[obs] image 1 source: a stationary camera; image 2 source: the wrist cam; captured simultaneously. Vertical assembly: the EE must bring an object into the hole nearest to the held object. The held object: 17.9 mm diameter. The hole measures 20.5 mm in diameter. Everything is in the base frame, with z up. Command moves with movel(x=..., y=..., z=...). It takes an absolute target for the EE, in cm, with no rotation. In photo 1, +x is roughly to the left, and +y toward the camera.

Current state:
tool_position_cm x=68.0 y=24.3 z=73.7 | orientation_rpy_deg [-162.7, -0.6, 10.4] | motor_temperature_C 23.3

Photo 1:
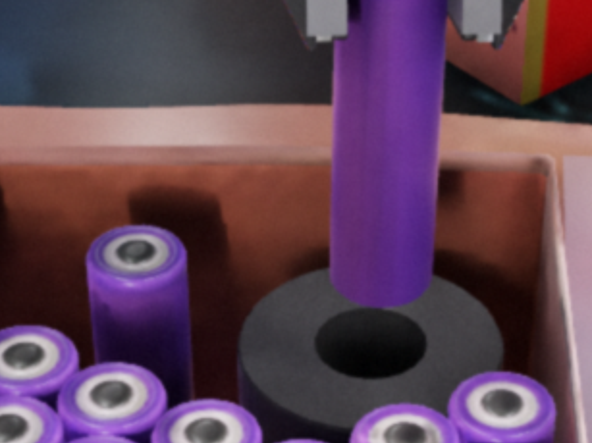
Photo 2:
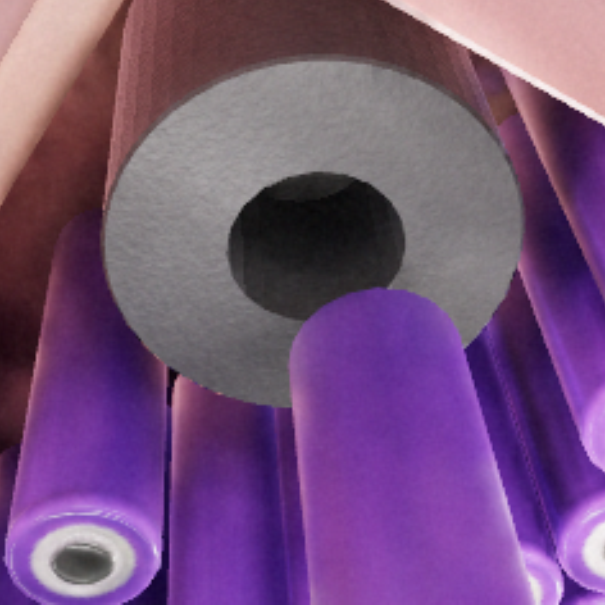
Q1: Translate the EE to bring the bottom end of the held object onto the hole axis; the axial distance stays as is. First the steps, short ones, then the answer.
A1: Now at x=68.0 y=24.3 z=73.7
Move by x=0.2 y=-0.4 z=0.0
x: 68.0 + 0.2 = 68.2
y: 24.3 - 0.4 = 23.9
z: 73.7 + 0.0 = 73.7
Answer: movel(x=68.2, y=23.9, z=73.7)
